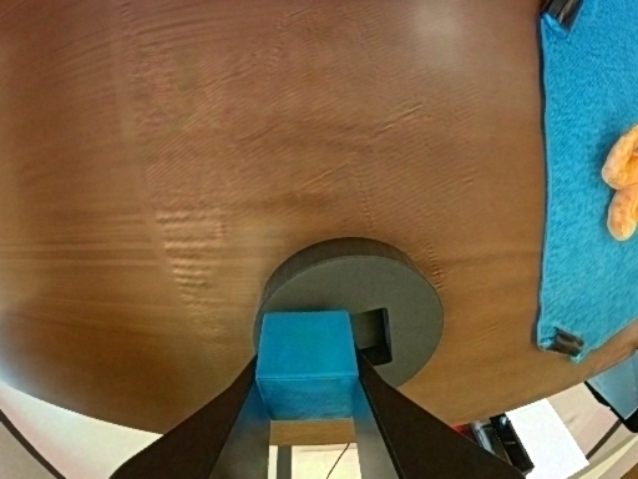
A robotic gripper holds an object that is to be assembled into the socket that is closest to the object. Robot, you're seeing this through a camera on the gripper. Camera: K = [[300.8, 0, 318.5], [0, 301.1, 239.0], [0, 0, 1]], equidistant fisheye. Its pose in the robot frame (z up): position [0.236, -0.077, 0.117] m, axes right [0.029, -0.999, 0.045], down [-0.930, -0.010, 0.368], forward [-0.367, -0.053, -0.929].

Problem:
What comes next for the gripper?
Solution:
Tilt the object's back end 6.9 degrees toward the camera, pivoting on its leading end. Turn it 10.3 degrees counterclockwise, as seen from its back end. Shift the object 17 mm right and 15 mm away from the camera. Then slide it straight in.
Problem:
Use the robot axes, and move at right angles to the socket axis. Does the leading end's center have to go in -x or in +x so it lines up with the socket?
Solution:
-x
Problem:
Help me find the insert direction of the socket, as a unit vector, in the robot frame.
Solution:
[0.00, 0.00, -1.00]
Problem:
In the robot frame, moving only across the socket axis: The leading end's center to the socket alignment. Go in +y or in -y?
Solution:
-y
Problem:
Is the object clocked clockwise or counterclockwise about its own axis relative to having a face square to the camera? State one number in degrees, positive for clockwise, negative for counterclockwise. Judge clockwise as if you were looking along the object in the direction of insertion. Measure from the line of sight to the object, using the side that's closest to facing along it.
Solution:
-2.1
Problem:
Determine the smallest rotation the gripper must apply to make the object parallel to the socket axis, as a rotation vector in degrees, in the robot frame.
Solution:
[0, 7, 0]
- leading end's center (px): x=307, y=337
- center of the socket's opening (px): x=351, y=345
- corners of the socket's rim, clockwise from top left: x=303, y=323, x=387, y=306, x=392, y=362, x=320, y=376
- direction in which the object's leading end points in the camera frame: [-0.04, -0.48, 0.88]
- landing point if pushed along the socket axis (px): x=307, y=323
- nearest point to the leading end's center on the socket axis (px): x=354, y=359
